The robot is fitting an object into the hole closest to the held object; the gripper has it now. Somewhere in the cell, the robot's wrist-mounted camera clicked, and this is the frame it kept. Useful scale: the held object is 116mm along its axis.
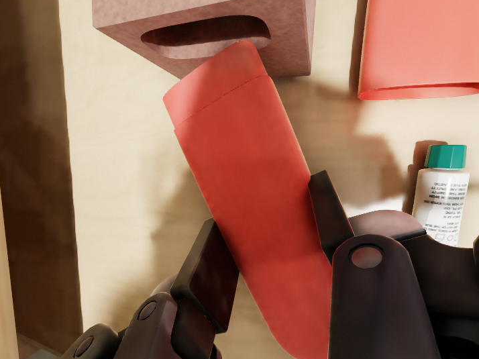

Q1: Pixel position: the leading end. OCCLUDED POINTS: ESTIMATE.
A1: [207, 75]

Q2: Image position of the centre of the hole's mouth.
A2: [205, 41]

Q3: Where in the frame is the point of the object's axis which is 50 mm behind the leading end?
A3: [259, 194]

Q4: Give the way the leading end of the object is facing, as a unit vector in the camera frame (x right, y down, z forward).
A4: [-0.40, -0.92, -0.01]

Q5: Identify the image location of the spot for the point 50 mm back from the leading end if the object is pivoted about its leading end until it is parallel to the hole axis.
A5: [204, 203]

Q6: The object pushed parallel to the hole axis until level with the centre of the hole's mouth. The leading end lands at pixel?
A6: [208, 50]

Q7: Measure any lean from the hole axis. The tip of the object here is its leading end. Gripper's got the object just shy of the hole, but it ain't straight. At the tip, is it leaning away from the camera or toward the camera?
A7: Away

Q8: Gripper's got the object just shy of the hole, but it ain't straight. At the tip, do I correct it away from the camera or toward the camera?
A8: Toward

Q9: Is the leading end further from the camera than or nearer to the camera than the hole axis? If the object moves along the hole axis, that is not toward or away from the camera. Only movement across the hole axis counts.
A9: further

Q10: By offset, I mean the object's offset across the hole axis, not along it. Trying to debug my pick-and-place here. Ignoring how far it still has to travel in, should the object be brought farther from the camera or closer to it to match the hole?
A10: Closer

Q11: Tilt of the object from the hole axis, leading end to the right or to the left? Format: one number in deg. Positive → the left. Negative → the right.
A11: 24.4

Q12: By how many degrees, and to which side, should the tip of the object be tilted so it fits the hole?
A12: 24.4° to the right
